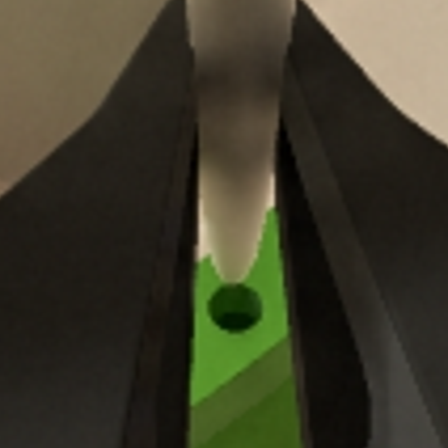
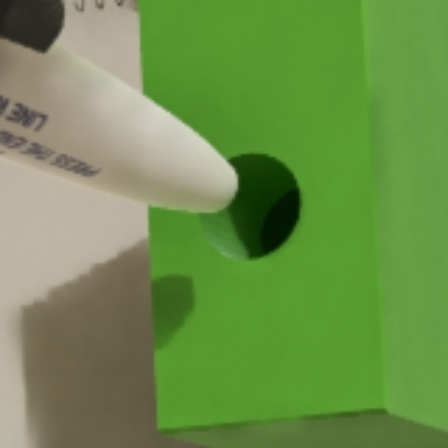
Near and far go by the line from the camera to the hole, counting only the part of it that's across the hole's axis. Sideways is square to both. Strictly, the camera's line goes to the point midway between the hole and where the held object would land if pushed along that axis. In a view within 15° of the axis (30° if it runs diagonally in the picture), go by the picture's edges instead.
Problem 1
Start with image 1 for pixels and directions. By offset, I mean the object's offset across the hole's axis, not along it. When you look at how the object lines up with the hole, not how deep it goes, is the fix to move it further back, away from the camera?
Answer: No
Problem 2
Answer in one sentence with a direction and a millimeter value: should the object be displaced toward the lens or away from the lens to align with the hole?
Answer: It should be displaced 1.8 mm toward the lens.
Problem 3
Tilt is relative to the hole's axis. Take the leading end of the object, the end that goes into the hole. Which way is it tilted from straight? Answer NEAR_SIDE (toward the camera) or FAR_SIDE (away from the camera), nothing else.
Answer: FAR_SIDE
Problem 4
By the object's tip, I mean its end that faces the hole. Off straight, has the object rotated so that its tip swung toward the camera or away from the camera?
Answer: Away from the camera
